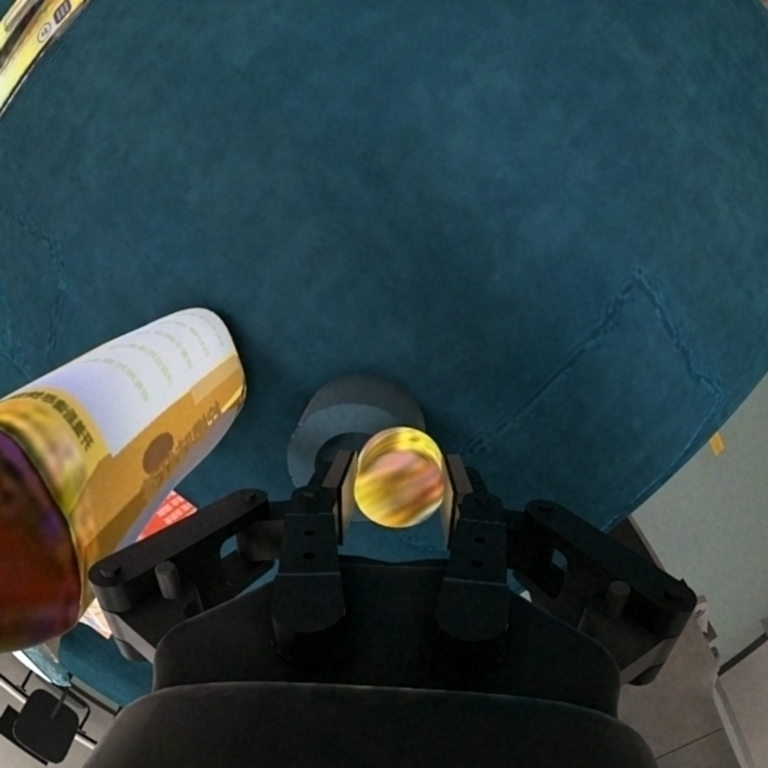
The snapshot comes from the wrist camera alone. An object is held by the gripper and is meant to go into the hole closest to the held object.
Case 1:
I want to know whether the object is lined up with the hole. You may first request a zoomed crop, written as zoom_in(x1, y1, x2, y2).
zoom_in(220, 250, 550, 580)
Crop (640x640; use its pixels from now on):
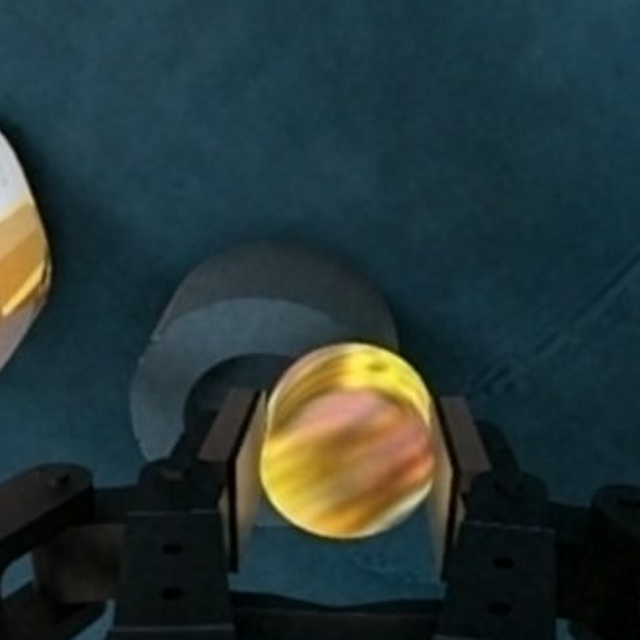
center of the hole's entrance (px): [263, 424]
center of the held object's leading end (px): [348, 416]
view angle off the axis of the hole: 35 deg
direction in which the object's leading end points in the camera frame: [0.07, -0.29, 0.96]
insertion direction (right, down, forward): [0.06, -0.38, 0.93]
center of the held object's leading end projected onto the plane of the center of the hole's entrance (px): [350, 384]

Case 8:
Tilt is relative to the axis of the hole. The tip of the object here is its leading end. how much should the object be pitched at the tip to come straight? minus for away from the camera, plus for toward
+5°

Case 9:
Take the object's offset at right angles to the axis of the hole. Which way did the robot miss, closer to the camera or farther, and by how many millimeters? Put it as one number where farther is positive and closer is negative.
-14.2 mm

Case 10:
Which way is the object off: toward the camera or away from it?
Toward the camera, 14.2 mm.
